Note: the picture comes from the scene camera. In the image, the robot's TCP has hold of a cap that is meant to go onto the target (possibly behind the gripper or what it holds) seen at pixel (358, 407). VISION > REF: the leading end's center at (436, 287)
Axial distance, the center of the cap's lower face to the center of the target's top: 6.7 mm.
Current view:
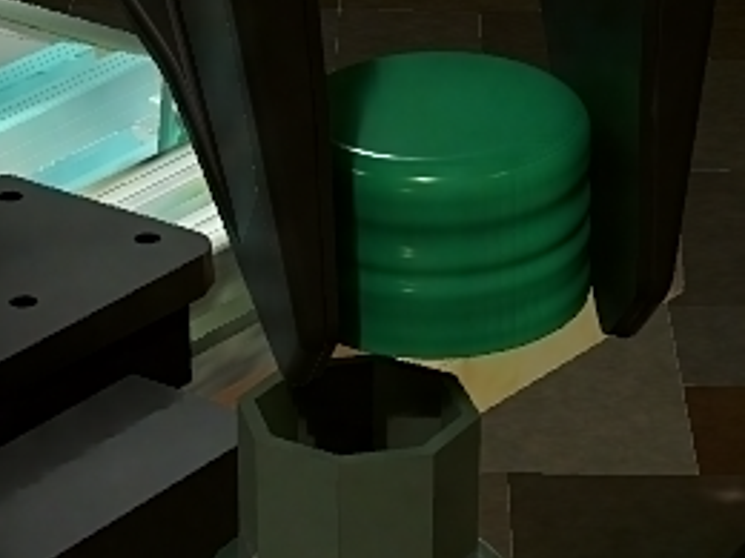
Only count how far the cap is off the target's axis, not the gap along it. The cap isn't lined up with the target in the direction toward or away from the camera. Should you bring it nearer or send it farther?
Nearer
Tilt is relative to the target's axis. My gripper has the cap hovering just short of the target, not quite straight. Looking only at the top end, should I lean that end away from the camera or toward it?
Away from the camera.
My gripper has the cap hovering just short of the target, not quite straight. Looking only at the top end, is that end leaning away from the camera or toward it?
Toward the camera.
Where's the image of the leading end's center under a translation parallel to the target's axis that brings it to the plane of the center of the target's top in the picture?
(435, 359)
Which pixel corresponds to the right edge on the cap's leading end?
(590, 285)
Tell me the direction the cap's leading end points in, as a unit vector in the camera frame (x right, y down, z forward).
[0.04, 0.83, 0.56]
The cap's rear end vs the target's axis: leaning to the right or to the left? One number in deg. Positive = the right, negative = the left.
-1.6
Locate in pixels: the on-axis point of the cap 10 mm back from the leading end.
(435, 179)
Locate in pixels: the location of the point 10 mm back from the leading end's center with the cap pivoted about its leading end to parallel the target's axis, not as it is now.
(438, 176)
